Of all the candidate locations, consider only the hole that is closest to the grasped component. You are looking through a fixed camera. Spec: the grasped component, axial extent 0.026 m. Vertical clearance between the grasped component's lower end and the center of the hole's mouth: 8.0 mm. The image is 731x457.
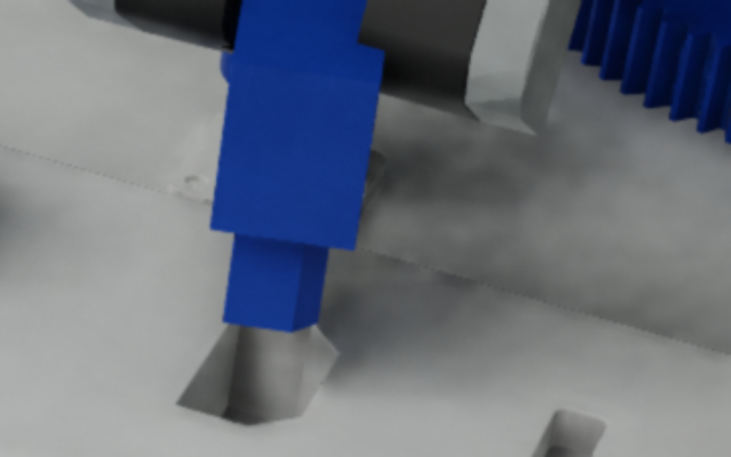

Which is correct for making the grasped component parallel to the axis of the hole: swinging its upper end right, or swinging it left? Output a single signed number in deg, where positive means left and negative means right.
-1

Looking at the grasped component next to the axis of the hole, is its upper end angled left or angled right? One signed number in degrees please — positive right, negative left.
-1

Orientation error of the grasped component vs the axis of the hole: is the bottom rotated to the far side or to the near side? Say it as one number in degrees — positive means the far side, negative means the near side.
1

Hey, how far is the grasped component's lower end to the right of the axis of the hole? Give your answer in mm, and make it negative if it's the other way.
0.1

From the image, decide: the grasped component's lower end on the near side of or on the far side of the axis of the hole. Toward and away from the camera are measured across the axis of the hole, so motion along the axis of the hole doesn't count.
Far side

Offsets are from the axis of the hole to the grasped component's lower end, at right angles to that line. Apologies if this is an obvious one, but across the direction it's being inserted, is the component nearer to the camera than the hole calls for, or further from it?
further
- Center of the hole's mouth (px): (261, 365)
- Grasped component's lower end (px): (276, 277)
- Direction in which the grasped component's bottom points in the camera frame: [-0.13, 0.79, 0.60]
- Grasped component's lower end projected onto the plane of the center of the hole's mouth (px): (264, 356)
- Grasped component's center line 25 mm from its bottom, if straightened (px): (318, 21)
